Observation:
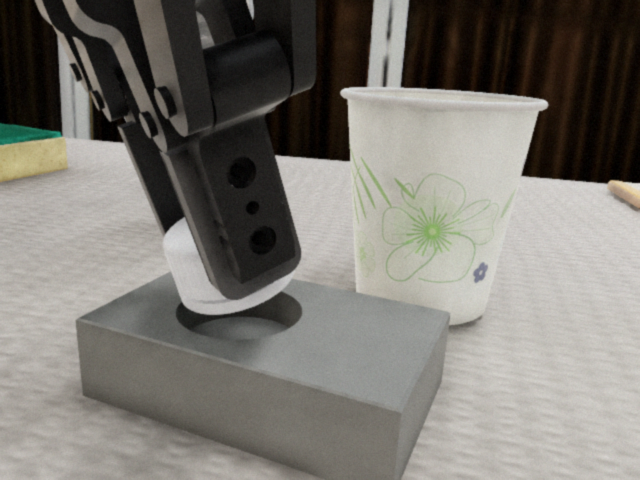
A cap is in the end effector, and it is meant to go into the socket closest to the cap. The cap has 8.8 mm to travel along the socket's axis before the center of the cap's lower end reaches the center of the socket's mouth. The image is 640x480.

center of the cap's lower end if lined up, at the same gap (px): [240, 280]
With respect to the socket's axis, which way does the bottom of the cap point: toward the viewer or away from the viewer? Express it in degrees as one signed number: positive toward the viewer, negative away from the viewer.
-7
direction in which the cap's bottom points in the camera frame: [0.20, 0.87, 0.45]
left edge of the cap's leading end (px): [181, 294]
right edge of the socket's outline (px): [302, 308]
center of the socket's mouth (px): [240, 309]
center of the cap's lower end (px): [238, 280]
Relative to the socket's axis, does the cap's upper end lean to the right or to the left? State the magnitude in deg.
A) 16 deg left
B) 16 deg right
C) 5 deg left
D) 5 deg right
A
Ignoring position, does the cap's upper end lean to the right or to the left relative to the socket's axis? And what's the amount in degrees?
16 deg left
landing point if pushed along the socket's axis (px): [238, 309]
